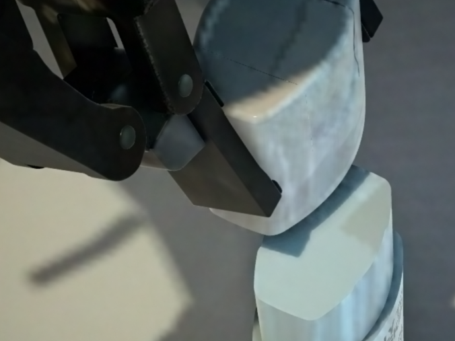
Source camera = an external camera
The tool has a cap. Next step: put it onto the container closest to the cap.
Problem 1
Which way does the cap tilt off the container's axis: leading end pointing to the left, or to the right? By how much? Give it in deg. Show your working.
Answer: Leading end at [286, 147]
30 mm back along its center line: [276, 70]
If it were straight, that would be at [278, 71]
The difference has a component of 1.5 px to the left
At about 4.79 px/mm, that's 1.5 / 4.79 = 0.3 mm
Its top leans asin(0.3 / 30) = 1° that way, so its leading end points to the right
Final answer: right, 1°

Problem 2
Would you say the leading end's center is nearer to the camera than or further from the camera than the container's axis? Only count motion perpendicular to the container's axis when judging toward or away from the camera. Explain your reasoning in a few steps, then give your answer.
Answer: Leading end at [286, 147], container at [322, 237]
Gap along the axis ≈ 6.6 mm
Pushed straight on, it lands at [288, 163]
Its miss has a component of 77.4 px further from the camera
Scale that way ≈ 3.87 px/mm
Offset = 77.4 / 3.87 = 20.0 mm
Final answer: further
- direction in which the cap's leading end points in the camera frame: [0.09, 0.50, 0.86]
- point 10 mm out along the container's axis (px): [320, 214]
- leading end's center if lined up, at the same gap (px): [321, 222]
